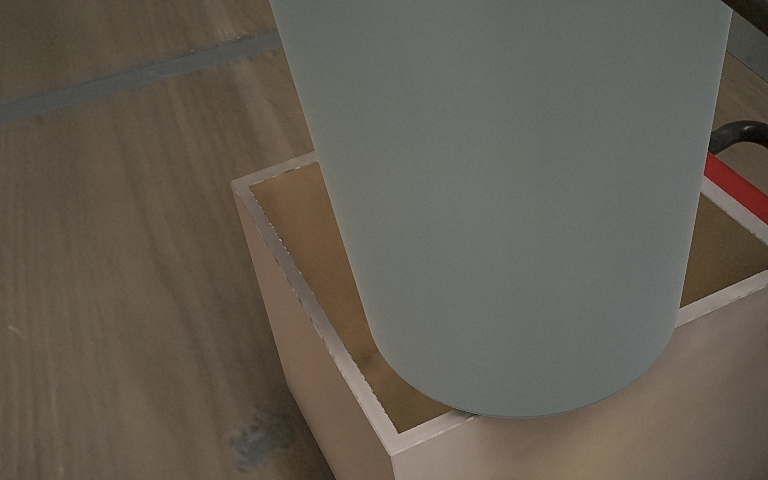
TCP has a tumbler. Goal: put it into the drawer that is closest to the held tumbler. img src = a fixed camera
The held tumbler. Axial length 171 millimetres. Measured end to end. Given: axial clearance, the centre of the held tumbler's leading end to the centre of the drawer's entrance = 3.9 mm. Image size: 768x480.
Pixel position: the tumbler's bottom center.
(519, 296)
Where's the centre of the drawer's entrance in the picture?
(491, 220)
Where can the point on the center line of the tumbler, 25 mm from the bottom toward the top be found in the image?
(514, 218)
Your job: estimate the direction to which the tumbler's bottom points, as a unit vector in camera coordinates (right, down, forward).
[0.14, 0.72, 0.68]
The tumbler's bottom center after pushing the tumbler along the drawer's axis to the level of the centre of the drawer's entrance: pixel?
(519, 307)
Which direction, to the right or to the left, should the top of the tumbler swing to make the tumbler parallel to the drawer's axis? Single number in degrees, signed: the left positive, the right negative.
-0.8
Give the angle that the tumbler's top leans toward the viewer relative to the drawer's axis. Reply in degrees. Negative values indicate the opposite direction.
+3.2
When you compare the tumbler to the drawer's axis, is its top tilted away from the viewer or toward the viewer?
Toward
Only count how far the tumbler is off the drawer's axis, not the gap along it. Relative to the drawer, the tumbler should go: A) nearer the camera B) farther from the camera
B
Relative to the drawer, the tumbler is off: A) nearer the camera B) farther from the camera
A
